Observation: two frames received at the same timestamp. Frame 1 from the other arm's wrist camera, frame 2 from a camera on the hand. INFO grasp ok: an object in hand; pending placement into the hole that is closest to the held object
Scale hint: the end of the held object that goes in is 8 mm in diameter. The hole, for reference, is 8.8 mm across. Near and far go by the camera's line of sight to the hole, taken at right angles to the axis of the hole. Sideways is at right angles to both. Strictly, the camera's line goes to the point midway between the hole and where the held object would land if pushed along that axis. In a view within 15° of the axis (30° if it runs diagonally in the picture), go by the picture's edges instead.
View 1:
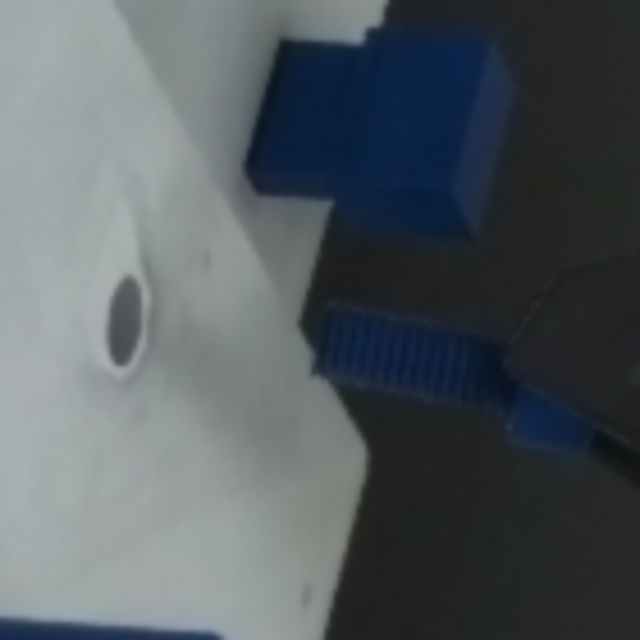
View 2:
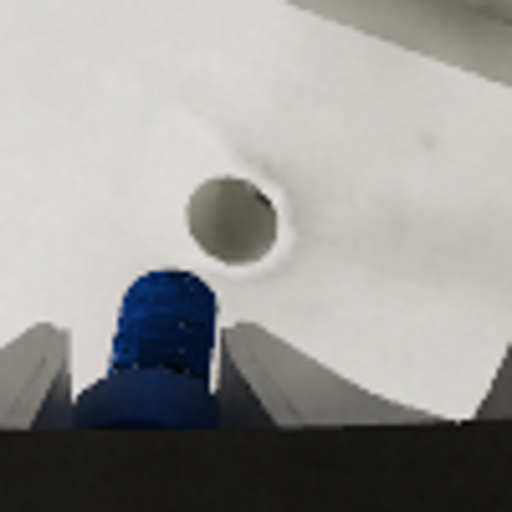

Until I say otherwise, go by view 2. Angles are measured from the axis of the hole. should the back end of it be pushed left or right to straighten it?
left
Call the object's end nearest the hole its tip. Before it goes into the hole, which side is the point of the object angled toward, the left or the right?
It's angled toward the left.
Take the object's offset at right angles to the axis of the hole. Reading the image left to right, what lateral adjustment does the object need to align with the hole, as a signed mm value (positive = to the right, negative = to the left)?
-1.4 mm
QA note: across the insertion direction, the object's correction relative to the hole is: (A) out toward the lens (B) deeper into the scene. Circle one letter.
B
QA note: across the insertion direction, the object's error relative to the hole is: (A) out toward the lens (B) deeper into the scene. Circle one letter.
A
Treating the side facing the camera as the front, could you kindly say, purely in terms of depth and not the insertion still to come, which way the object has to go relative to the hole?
Toward the back
